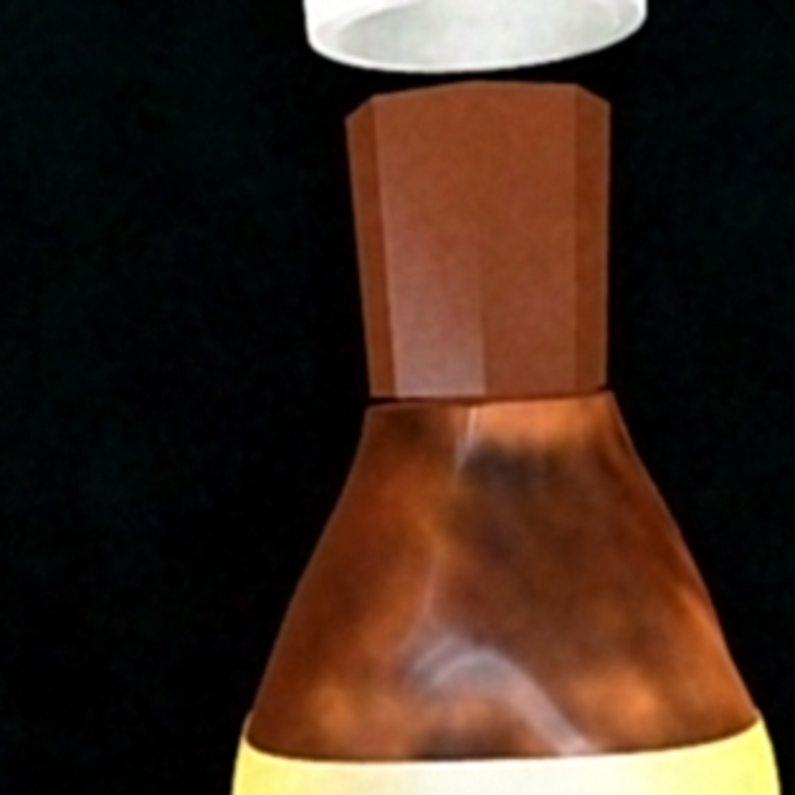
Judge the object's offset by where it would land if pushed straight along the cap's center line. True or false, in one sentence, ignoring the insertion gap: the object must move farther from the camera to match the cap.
True, it must move farther from the camera.
